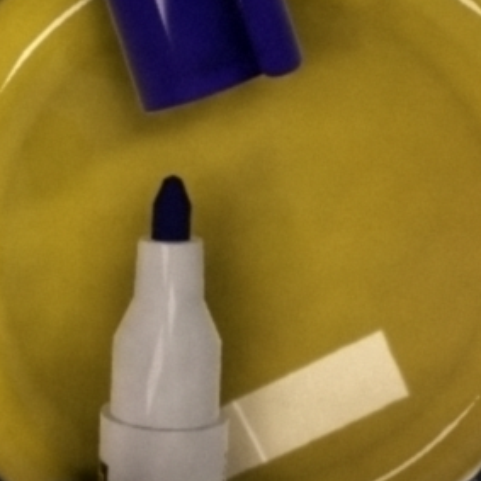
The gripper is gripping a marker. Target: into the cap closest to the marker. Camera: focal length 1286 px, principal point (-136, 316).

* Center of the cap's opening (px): (208, 91)
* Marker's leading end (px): (173, 174)
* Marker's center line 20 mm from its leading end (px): (166, 343)
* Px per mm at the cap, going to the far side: 0.7
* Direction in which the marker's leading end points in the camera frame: [-0.01, -0.98, -0.22]
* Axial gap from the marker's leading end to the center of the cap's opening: 7 mm
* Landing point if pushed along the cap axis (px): (153, 114)

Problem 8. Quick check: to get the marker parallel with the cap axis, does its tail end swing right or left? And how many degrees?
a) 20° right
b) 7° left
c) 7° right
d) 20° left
a

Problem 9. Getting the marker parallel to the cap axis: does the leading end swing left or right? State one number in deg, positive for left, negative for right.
20

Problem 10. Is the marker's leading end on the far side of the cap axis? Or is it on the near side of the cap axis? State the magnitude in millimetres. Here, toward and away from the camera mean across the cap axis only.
Hard to tell from this view: probably between 12 mm to the near side and 1 mm to the near side. A closer look or another angle would help.

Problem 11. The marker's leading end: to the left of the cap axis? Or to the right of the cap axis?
Left

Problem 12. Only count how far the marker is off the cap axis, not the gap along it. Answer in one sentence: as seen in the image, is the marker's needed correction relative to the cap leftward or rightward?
Its needed correction is rightward.
